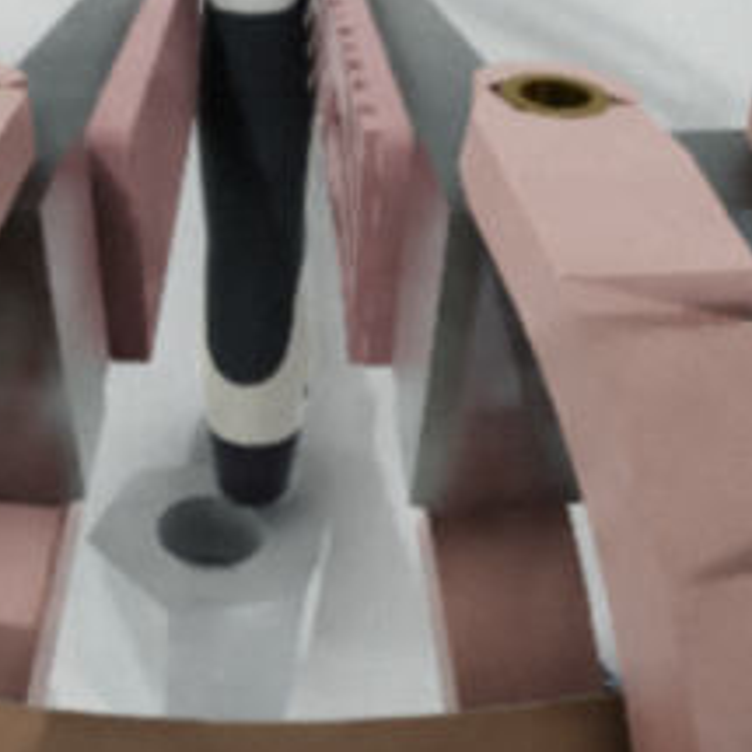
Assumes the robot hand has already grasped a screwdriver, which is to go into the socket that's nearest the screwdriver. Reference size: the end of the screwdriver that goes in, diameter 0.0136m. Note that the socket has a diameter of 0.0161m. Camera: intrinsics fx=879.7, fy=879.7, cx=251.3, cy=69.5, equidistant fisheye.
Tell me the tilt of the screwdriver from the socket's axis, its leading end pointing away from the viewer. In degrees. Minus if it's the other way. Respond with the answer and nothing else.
1
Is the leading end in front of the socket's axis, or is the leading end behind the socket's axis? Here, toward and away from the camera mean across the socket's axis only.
Behind
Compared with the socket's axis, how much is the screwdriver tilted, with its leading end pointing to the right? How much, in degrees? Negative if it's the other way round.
4
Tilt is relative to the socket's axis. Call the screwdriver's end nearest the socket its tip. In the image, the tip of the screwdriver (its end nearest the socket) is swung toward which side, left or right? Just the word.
right
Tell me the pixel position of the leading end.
(254, 493)
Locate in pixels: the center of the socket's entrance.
(211, 530)
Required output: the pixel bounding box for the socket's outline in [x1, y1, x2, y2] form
[156, 495, 265, 567]
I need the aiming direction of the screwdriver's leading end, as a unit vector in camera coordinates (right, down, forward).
[-0.01, 0.97, 0.23]
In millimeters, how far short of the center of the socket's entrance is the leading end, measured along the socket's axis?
1.1 mm
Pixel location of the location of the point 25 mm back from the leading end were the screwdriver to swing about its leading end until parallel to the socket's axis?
(268, 357)
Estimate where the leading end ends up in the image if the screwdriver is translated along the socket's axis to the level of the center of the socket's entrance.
(253, 498)
